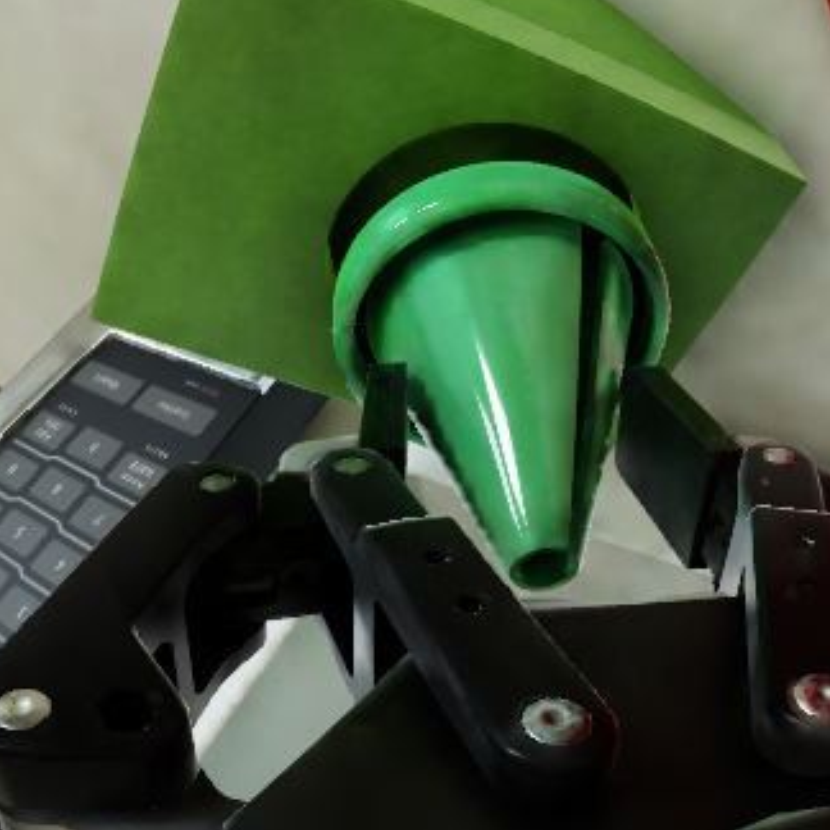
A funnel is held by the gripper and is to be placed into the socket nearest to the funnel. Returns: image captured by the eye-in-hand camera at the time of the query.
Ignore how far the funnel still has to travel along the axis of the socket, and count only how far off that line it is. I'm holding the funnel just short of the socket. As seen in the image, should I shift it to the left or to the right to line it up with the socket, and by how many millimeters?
To the left, 1.3 mm
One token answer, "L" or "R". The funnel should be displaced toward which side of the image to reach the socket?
L
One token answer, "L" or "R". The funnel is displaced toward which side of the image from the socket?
R
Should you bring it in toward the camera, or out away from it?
In toward the camera
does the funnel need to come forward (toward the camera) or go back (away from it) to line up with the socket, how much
forward, 3.1 mm
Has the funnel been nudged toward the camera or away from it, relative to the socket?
Away from it
